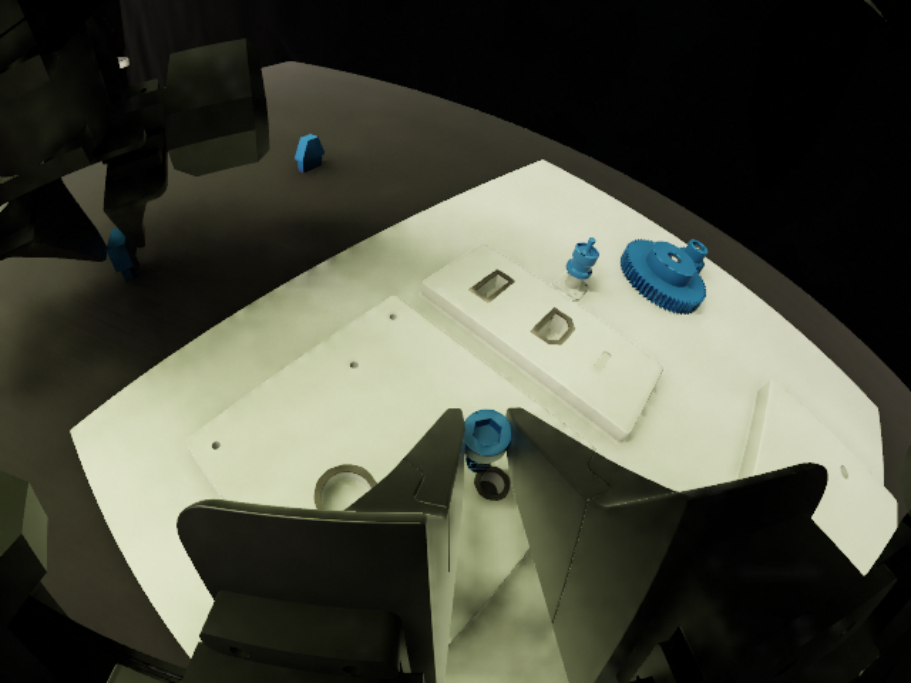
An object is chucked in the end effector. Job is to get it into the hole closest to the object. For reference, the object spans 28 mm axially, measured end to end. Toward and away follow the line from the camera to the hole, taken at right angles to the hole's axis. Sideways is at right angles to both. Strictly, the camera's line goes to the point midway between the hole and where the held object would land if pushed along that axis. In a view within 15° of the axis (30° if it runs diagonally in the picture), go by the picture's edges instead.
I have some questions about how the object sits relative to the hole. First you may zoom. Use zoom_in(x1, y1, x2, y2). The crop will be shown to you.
zoom_in(410, 380, 560, 530)
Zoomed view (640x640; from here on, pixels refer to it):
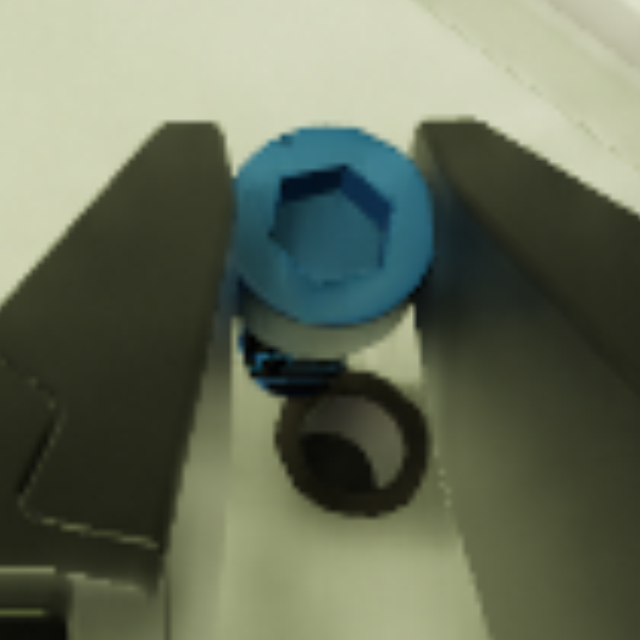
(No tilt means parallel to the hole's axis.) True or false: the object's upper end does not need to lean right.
false
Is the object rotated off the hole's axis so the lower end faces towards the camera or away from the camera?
Away
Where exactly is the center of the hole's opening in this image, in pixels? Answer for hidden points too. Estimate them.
(353, 442)
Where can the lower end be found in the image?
(293, 345)
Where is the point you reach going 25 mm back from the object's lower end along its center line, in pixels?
(326, 239)
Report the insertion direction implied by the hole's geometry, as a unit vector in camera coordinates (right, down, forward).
[-0.16, 0.63, 0.76]
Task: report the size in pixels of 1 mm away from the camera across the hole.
11.3
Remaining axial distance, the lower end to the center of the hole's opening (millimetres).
12.3 mm
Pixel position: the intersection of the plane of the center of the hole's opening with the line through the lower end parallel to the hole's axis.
(261, 402)
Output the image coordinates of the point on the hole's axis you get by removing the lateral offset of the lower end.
(392, 388)
